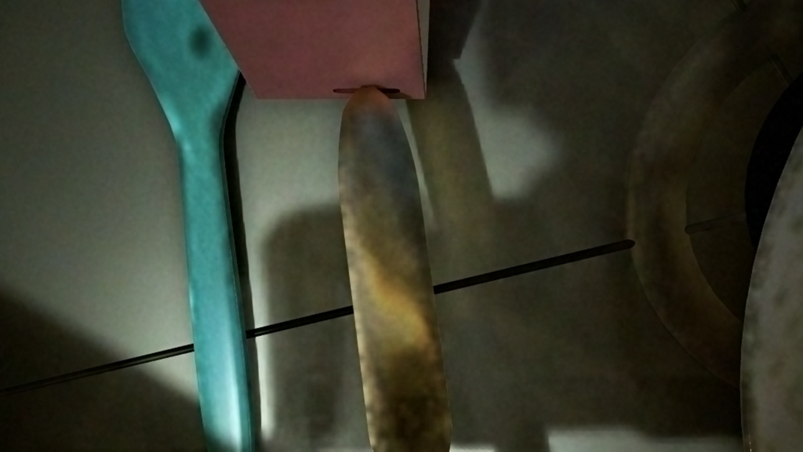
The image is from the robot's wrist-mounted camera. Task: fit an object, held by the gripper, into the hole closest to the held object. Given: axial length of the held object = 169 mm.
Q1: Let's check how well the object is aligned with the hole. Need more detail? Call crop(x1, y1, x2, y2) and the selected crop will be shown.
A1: crop(210, 0, 540, 330)
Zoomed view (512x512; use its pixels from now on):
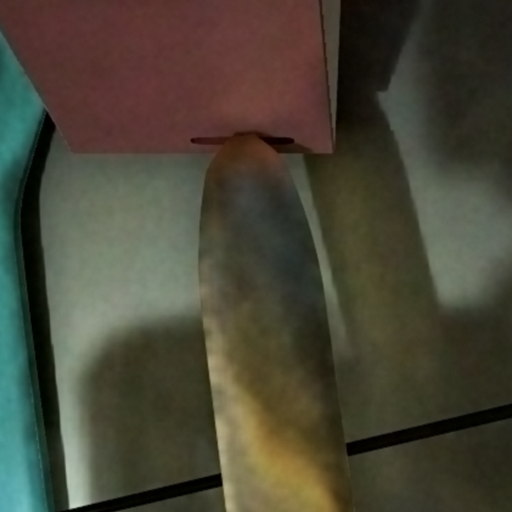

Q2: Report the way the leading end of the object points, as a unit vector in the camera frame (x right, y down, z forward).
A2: [-0.12, -0.99, 0.12]

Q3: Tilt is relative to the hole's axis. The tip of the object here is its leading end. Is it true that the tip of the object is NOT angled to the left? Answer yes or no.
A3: no

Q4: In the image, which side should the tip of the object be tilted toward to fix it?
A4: Right

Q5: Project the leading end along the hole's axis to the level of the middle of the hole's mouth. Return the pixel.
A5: (242, 129)

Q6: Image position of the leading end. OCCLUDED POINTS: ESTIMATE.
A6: (241, 136)

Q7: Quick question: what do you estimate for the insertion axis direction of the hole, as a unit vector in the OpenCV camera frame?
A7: [0.05, -0.95, 0.32]

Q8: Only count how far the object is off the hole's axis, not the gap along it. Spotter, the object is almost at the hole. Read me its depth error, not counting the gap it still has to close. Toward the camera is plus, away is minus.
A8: +3.1 mm

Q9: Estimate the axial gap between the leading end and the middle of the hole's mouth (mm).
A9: 1.1 mm

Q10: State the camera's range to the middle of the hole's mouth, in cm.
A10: 14.6 cm

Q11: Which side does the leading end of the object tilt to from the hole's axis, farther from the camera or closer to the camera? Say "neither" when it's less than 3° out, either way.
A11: Closer

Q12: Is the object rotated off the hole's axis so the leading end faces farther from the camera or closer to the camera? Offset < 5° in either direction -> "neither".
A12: Closer

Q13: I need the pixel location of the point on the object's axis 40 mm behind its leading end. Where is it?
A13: (273, 406)

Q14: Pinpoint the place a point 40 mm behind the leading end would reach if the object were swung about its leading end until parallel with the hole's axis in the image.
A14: (222, 398)

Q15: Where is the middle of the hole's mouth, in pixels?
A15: (242, 140)
